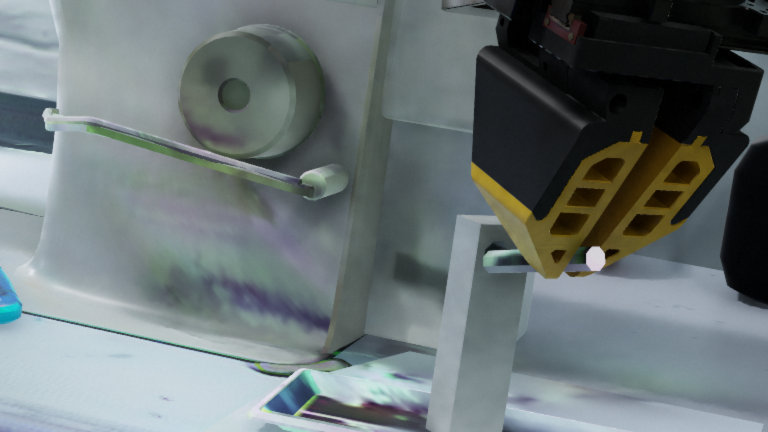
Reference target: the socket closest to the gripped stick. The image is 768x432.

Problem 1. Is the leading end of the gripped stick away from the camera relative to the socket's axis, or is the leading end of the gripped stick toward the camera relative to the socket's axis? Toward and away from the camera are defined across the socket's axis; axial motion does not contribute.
toward
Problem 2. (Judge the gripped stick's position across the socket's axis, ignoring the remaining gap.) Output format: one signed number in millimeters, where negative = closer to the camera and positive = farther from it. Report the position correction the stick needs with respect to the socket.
4
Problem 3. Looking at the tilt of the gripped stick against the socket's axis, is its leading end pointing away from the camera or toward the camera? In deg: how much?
away, 5°
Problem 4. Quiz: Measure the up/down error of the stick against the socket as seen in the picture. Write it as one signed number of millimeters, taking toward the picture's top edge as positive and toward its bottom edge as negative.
-2 mm
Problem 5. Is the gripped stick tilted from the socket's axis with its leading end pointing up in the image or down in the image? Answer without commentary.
down
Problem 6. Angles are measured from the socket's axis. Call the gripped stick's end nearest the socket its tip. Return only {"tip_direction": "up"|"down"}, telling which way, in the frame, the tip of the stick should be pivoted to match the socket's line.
{"tip_direction": "up"}
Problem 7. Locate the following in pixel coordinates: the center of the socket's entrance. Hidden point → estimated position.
(496, 256)
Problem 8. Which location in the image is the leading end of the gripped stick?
(492, 261)
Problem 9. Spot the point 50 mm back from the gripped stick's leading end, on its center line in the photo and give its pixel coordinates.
(586, 259)
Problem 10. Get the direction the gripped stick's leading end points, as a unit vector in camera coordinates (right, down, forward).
[-0.52, 0.04, 0.85]
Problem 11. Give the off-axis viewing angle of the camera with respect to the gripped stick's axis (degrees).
35°
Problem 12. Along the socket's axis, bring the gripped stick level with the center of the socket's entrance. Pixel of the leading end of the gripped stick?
(485, 259)
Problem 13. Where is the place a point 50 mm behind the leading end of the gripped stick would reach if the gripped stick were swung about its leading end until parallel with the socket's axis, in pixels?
(585, 300)
